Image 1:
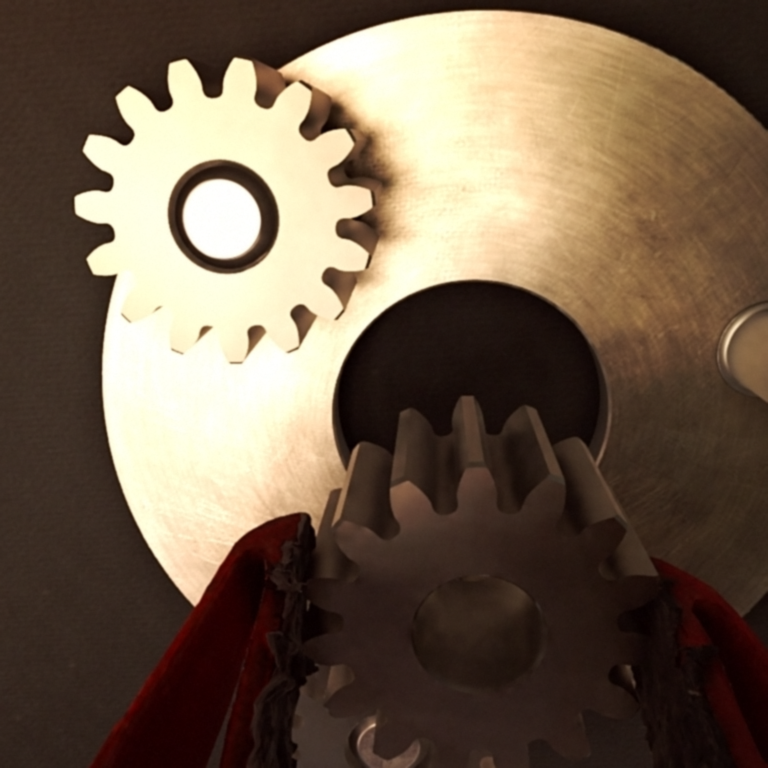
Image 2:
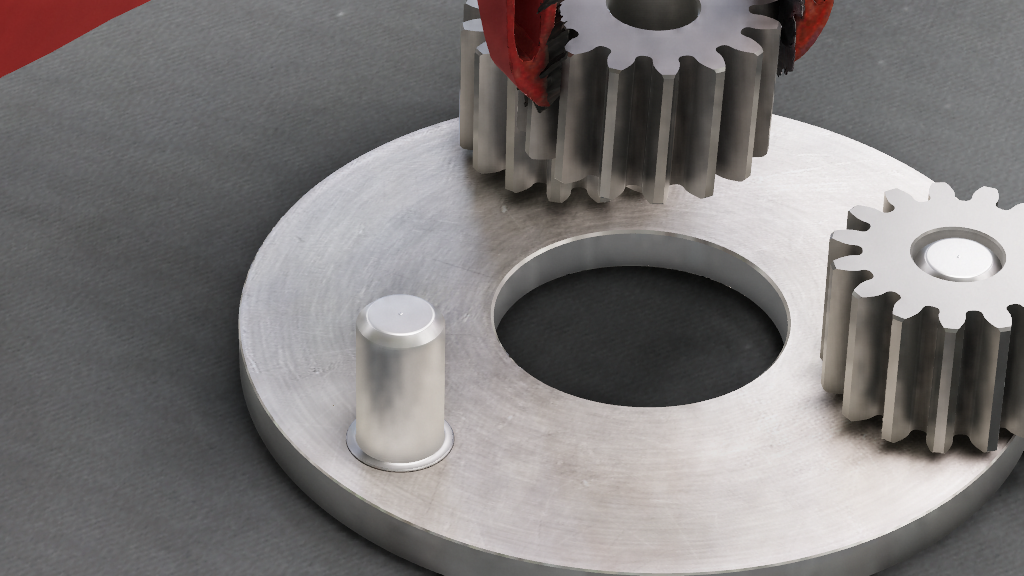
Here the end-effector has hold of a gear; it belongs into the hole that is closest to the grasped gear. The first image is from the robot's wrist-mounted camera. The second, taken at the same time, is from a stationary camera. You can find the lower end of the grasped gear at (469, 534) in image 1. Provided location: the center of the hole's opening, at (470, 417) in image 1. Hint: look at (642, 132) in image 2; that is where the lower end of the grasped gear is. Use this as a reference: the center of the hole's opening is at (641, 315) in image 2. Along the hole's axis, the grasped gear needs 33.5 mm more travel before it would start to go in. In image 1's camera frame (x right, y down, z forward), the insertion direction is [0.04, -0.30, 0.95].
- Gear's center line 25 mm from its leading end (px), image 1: (478, 634)
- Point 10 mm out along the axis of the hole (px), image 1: (474, 437)
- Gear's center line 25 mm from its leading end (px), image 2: (653, 6)
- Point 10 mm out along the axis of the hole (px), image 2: (643, 268)
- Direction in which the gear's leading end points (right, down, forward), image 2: [-0.05, 0.80, 0.59]
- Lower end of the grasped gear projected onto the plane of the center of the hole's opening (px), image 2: (635, 294)
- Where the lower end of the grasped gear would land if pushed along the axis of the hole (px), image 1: (458, 447)
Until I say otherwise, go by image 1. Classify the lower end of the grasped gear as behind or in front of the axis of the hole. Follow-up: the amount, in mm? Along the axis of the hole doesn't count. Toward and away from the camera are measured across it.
Behind, 5.5 mm
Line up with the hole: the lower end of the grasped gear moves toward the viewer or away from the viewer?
Toward
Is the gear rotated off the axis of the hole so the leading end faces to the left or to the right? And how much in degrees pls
Right, 1.0°
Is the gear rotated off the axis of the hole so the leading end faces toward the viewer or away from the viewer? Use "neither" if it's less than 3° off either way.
neither
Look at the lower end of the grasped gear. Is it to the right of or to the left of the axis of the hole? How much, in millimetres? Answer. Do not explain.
Left, 3.1 mm
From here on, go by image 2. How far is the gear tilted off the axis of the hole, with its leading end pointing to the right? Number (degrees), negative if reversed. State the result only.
-1.7
